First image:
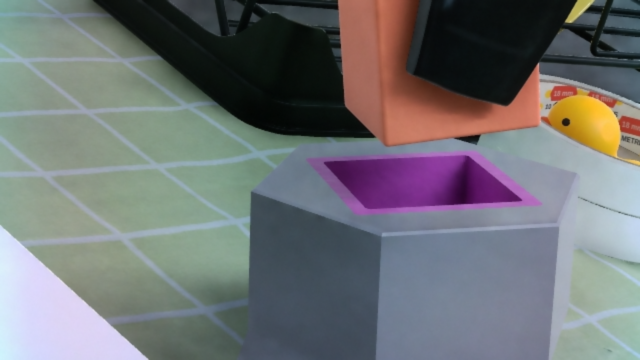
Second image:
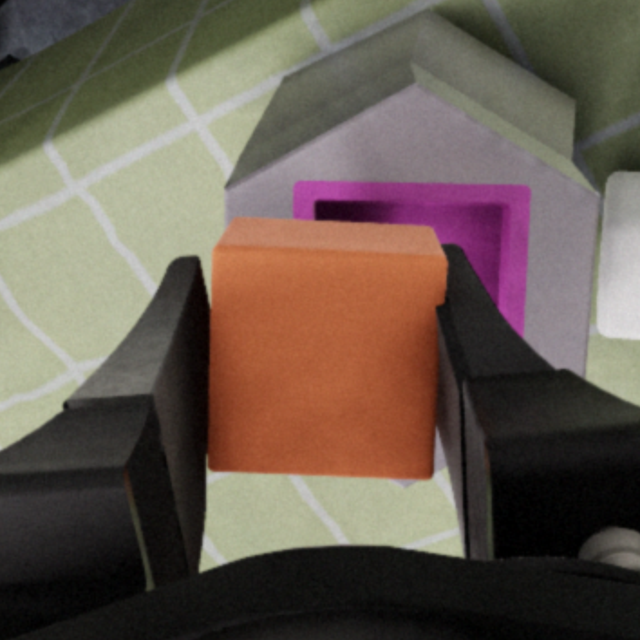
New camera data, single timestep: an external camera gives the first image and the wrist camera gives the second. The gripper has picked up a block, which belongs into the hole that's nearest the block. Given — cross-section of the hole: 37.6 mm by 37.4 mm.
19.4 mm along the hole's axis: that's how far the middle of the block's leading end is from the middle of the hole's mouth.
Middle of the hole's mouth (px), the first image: [420, 180]
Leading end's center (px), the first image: [439, 117]
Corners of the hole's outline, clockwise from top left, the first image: [322, 161], [467, 155], [524, 201], [366, 209]
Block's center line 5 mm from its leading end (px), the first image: [438, 95]
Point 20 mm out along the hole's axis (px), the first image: [424, 98]
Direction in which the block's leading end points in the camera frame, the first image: [0.07, 0.95, 0.31]
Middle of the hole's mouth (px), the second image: [409, 297]
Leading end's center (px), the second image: [329, 319]
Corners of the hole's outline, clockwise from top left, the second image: [312, 199], [512, 203], [502, 389], [311, 387]
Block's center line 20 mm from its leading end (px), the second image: [328, 344]
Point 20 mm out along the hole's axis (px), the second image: [413, 329]
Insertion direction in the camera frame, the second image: [-0.03, -0.33, 0.94]
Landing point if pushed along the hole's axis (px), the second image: [331, 288]
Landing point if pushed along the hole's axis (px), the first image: [434, 200]
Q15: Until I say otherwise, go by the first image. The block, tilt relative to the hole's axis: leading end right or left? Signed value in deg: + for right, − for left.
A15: 6
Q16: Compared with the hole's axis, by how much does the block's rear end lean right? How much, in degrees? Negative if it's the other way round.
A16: -6
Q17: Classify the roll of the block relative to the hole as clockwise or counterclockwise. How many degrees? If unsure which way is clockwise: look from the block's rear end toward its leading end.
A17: Clockwise, 2 deg
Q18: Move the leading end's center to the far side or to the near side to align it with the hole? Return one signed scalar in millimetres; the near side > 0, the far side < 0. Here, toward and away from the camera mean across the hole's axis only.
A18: -14.6
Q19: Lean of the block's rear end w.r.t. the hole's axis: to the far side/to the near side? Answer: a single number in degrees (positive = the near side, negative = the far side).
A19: 1
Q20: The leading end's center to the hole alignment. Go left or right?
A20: Left
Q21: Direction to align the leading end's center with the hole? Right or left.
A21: Left
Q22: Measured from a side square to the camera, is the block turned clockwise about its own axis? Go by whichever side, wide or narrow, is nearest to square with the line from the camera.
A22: No
